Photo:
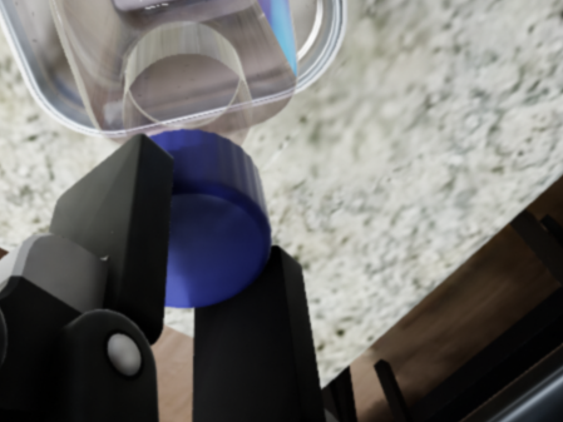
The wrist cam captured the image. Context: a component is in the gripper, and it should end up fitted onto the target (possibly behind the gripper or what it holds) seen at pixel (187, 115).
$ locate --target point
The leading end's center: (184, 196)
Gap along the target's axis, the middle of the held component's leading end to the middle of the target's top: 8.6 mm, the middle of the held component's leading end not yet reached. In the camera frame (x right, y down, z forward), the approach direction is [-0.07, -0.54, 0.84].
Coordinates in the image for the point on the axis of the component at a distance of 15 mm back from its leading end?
(188, 247)
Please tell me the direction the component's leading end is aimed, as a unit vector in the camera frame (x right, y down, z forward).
[-0.08, -0.61, 0.79]
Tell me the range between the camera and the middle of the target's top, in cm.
12.6 cm
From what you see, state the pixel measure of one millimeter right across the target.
5.1
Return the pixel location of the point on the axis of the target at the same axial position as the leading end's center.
(190, 135)
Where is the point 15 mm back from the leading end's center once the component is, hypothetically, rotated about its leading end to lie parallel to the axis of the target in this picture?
(187, 241)
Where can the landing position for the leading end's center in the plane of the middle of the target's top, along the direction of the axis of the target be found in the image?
(182, 174)
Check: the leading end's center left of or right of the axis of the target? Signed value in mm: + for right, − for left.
-2.1
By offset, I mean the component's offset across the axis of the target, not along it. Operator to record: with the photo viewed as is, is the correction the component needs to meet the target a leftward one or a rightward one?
Rightward
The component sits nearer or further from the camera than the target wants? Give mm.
Further, 13.3 mm.
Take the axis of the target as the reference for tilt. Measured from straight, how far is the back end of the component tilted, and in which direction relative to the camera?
5°, away from the camera
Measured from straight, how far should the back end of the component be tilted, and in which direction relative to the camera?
5°, toward the camera
